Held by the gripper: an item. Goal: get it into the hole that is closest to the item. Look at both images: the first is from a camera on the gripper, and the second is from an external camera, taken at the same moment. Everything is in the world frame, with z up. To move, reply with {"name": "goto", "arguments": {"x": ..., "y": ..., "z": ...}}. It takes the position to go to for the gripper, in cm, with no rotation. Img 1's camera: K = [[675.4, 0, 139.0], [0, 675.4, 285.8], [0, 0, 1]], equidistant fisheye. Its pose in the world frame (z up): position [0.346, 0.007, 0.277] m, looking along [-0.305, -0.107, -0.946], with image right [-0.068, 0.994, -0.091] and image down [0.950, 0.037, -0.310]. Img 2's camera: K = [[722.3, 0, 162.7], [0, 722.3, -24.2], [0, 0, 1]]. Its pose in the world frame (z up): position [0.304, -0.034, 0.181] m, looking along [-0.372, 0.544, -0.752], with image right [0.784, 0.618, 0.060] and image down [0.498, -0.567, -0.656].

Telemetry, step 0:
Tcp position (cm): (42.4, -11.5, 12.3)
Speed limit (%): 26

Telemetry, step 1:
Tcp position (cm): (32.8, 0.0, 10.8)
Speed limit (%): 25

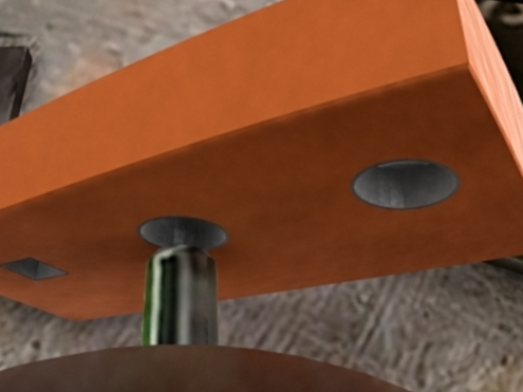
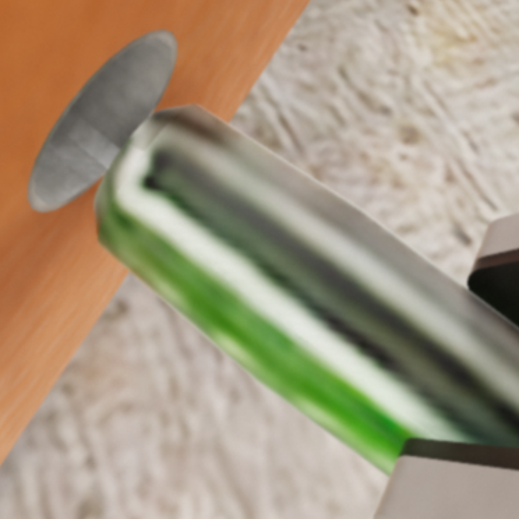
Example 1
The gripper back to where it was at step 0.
{"name": "goto", "arguments": {"x": 42.4, "y": -11.5, "z": 12.3}}

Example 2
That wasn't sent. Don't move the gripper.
{"name": "goto", "arguments": {"x": 32.8, "y": 0.0, "z": 10.8}}
